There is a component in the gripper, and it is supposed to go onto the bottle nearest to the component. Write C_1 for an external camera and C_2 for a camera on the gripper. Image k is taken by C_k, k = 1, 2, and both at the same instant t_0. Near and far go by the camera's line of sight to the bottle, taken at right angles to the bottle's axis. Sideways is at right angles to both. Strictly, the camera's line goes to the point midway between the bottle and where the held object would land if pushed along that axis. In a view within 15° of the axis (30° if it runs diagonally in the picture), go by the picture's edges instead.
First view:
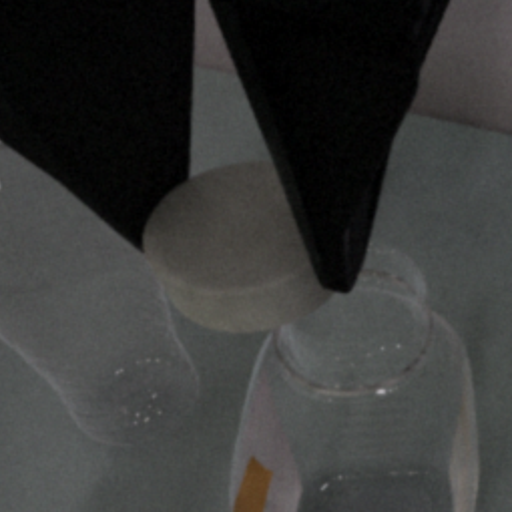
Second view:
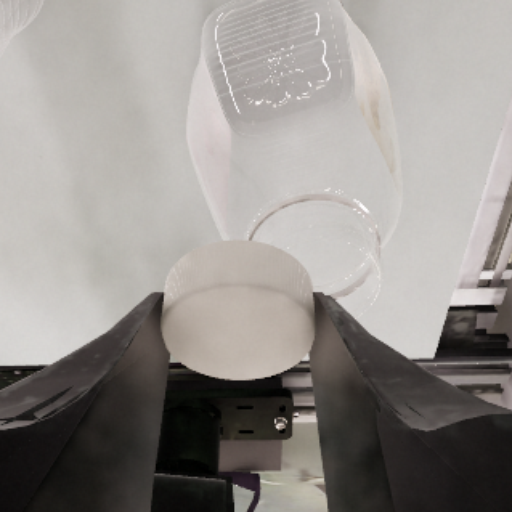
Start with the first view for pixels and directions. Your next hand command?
Swing the component's rear end 4 degrees right and 4 degrees away from the camera, pivoting on its leading end. Move the component 19.9 mm right and 12.0 mm towards the camera. Then push it straight on.
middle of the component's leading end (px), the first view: (263, 261)
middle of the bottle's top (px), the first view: (352, 288)
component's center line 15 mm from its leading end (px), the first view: (247, 221)
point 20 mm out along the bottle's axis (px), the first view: (347, 232)
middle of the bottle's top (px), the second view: (318, 287)
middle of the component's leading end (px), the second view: (238, 294)
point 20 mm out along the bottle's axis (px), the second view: (326, 337)
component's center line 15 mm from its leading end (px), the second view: (237, 335)
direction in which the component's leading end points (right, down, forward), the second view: [0.03, -0.70, 0.71]
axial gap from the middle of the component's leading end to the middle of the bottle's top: 2.9 mm
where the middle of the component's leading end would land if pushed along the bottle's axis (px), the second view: (238, 287)
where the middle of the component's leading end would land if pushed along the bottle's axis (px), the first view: (265, 268)
